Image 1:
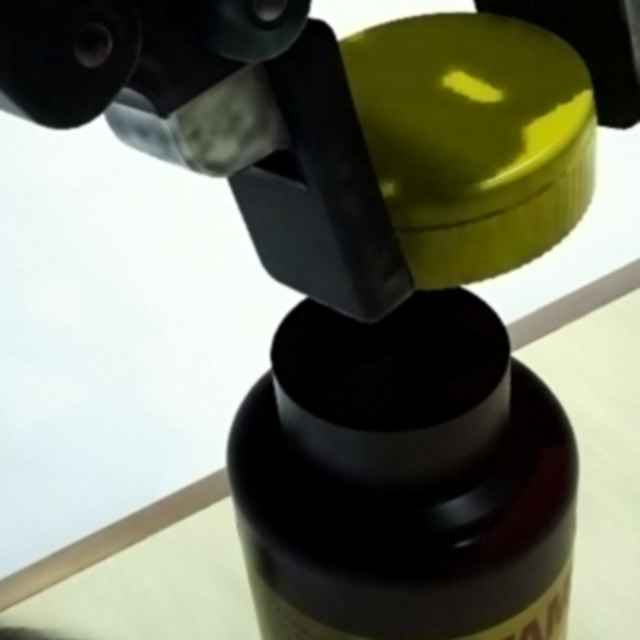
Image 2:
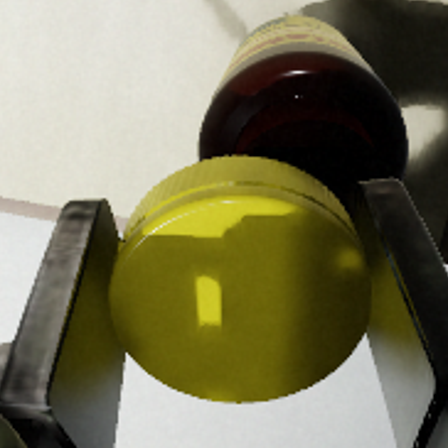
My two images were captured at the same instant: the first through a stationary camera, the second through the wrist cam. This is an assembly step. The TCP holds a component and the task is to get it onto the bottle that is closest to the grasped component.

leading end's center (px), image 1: [430, 184]
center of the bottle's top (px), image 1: [386, 346]
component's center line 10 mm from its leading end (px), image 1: [423, 125]
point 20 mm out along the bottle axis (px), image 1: [378, 235]
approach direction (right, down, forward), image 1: [0.25, 0.74, 0.62]
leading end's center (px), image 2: [239, 265]
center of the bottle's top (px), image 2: [308, 195]
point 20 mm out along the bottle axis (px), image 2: [314, 248]
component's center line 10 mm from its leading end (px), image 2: [240, 300]
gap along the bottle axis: 19.5 mm
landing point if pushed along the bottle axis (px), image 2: [246, 212]
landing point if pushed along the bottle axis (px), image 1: [434, 292]
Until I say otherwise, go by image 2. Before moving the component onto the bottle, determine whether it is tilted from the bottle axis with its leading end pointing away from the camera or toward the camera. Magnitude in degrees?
away, 1°
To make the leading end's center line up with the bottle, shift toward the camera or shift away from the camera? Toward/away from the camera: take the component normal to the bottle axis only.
toward
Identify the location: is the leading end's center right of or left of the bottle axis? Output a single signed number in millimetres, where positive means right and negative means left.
-12.3
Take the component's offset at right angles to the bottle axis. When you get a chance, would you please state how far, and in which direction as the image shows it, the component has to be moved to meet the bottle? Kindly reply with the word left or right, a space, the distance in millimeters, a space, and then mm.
right 12.3 mm
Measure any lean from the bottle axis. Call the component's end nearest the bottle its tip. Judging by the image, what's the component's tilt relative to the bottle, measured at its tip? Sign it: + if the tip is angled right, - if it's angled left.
-5°
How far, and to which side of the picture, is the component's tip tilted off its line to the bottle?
5° to the left
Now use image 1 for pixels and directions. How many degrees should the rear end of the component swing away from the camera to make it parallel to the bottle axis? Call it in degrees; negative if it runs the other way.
+4
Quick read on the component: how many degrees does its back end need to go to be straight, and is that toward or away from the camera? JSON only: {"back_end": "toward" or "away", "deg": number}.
{"back_end": "away", "deg": 4}
